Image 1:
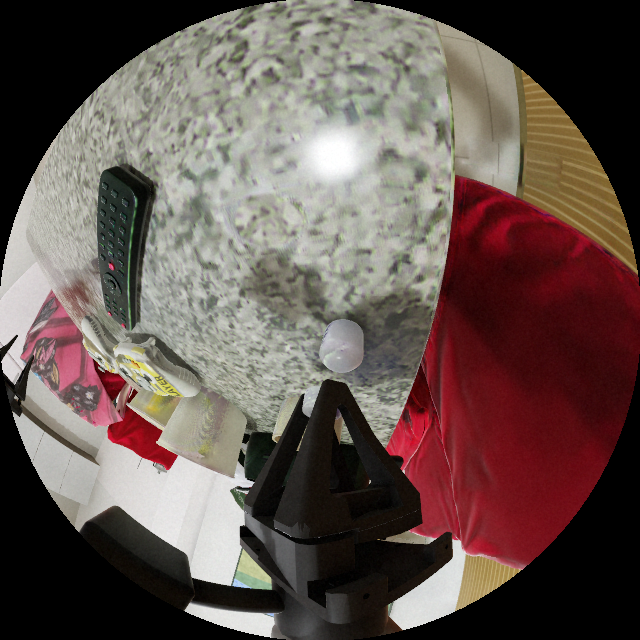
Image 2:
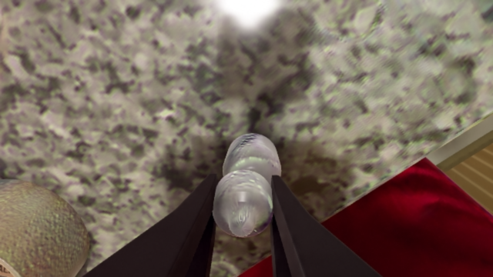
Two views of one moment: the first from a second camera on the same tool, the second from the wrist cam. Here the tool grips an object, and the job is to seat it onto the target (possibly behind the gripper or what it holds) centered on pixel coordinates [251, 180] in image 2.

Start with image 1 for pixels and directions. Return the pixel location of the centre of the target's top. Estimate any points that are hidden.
[339, 366]
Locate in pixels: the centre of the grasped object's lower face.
[324, 394]
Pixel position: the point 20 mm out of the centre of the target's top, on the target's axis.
[335, 394]
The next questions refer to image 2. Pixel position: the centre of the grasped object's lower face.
[243, 194]
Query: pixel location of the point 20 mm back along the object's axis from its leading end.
[241, 226]
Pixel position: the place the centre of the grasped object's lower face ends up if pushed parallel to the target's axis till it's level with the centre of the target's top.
[245, 170]
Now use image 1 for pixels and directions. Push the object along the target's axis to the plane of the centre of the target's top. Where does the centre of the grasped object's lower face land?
[329, 364]
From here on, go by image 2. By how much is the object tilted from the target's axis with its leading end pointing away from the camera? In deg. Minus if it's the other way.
-1
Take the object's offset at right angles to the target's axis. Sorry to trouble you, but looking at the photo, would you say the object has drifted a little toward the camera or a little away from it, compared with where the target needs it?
toward
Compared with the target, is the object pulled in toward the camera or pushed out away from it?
Pulled in
